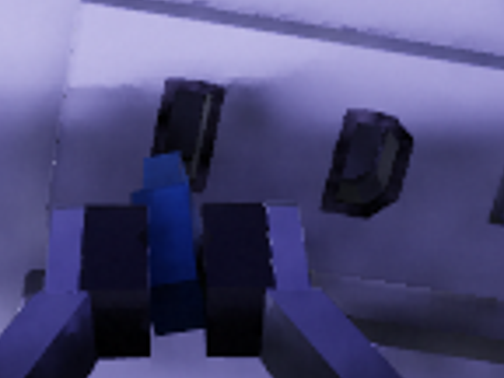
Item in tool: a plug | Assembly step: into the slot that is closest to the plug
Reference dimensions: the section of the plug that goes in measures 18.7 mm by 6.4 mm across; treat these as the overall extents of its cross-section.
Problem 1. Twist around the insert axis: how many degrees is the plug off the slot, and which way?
24.2°, counterclockwise
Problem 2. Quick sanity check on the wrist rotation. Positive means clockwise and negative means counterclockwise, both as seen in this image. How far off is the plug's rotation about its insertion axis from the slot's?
-24.2°
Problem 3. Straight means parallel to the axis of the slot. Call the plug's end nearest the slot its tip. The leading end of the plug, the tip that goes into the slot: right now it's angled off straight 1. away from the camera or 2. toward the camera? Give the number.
2
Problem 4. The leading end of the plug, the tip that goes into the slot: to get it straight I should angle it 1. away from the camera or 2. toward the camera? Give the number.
1
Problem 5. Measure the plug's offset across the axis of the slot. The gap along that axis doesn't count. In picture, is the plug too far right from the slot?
No
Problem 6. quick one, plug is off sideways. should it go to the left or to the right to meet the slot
to the right
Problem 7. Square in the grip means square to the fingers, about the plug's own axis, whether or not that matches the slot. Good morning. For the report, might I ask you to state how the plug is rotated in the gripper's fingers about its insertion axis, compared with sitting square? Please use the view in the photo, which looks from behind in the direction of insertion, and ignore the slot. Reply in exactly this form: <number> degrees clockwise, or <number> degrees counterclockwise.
12.8 degrees counterclockwise
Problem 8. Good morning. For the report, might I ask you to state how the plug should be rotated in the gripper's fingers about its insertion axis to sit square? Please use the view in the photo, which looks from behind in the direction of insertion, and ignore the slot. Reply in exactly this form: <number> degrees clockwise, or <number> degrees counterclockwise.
12.8 degrees clockwise
